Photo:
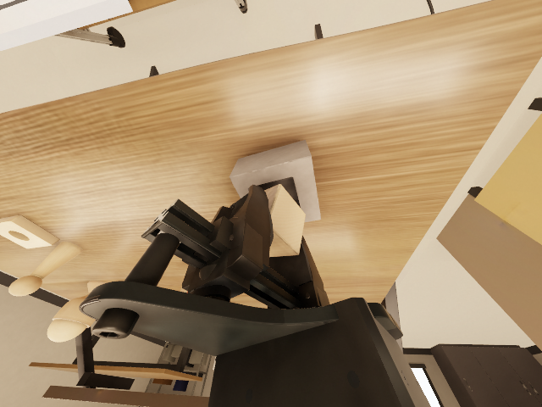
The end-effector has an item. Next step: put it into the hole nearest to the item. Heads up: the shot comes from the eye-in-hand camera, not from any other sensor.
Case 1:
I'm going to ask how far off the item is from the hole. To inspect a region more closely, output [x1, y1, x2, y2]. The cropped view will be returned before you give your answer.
[220, 160, 330, 270]
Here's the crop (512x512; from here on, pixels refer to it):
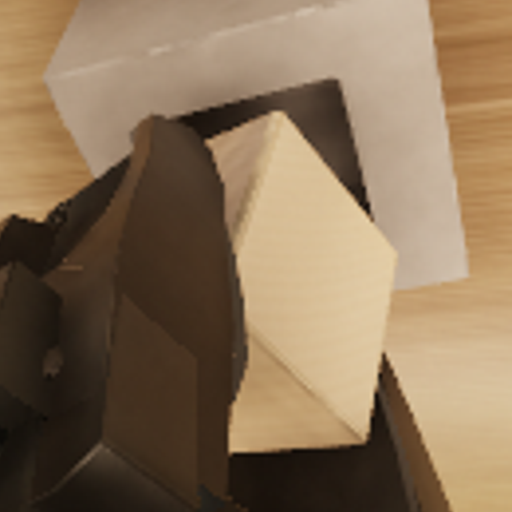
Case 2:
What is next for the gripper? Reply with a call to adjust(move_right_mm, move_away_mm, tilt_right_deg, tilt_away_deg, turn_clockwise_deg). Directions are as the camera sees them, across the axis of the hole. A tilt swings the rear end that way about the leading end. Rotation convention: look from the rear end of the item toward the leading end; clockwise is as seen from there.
adjust(-0.4, -0.3, 13, -10, 20)
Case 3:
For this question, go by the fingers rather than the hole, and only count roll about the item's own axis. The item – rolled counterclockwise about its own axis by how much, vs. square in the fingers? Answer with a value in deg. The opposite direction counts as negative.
0
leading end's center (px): [259, 213]
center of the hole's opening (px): [258, 192]
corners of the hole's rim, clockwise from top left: [121, 128], [338, 75], [381, 250], [194, 284]
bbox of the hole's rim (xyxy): [121, 75, 381, 284]
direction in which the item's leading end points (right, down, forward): [0.26, -0.73, 0.63]
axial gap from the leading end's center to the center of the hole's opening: 5 mm
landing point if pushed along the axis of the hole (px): [260, 194]
